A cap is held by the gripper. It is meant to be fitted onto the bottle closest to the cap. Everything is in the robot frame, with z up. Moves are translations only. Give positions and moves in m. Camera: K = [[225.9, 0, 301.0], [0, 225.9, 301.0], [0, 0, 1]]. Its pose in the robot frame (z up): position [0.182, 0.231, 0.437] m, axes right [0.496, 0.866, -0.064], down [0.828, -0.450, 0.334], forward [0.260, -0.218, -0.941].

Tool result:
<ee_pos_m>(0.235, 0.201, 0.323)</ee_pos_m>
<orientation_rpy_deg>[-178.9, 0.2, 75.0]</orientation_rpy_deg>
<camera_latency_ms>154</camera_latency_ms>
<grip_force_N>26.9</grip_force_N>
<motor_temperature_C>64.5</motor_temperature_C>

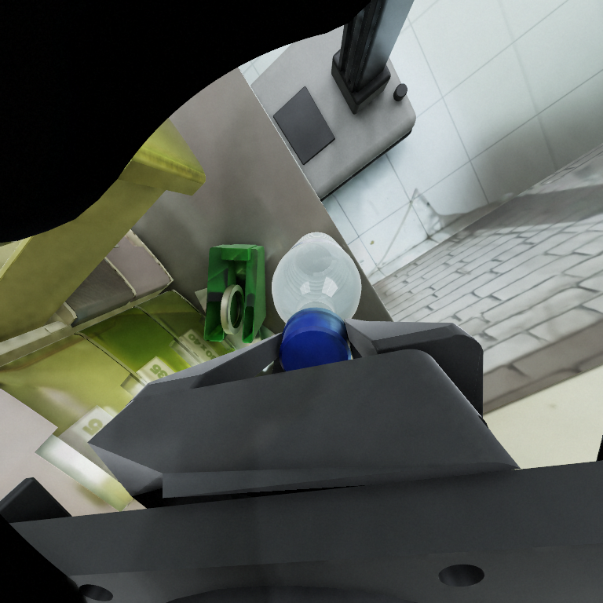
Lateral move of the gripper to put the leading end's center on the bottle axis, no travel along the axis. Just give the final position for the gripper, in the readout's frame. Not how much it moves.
(0.238, 0.199, 0.323)
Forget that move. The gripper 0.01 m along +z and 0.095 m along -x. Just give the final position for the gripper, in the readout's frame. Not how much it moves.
(0.140, 0.201, 0.333)
